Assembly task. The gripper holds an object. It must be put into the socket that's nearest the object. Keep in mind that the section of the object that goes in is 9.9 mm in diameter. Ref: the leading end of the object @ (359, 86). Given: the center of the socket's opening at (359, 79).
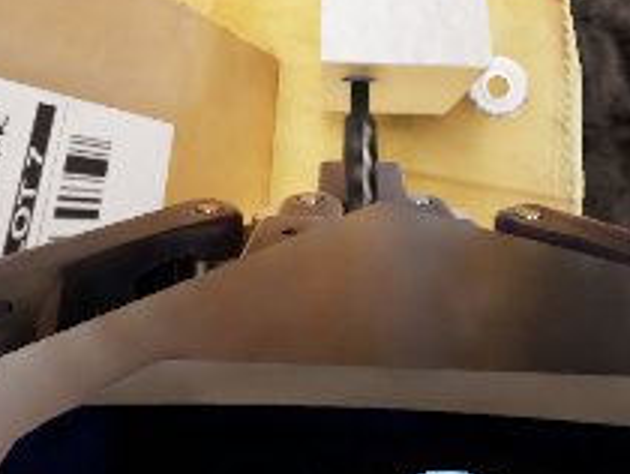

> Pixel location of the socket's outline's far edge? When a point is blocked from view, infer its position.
(359, 83)
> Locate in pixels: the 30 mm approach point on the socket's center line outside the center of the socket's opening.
(360, 188)
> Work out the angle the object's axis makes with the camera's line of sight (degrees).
52
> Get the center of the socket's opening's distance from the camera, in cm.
21.1 cm
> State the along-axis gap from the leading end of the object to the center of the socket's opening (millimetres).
2.0
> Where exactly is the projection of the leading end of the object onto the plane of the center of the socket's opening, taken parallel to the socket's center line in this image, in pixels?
(359, 79)
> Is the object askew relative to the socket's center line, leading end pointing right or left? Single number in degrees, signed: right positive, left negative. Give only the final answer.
0
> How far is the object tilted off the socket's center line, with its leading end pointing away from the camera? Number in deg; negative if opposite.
27
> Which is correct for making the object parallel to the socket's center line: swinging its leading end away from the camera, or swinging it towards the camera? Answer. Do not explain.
Towards
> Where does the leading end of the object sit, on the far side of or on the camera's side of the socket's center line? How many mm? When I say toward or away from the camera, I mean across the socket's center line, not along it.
Can't tell exactly from this view: somewhere between 12.0 mm to the camera's side and 6.0 mm to the far side. I'd look again from closer, or from another side.
